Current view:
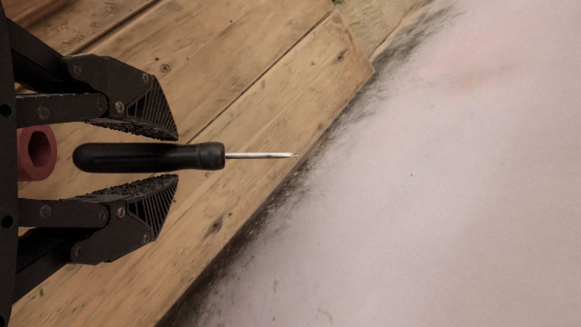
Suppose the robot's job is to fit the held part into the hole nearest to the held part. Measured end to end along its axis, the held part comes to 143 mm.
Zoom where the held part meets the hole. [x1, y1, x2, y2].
[0, 30, 230, 260]
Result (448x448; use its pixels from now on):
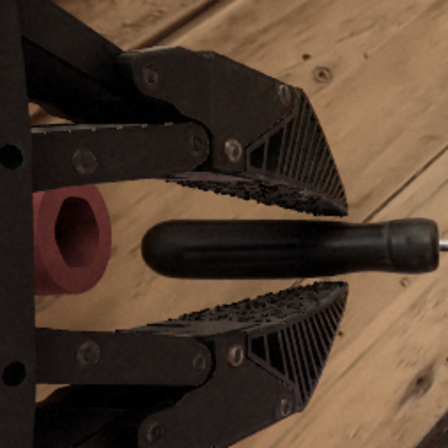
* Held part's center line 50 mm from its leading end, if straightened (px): [314, 246]

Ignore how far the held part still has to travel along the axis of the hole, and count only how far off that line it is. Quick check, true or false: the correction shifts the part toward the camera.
True

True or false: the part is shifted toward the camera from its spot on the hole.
False
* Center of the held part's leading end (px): [144, 248]
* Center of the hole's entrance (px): [78, 233]
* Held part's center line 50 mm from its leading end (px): [314, 247]
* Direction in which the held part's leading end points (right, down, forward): [-0.98, 0.01, -0.20]
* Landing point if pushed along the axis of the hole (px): [95, 249]
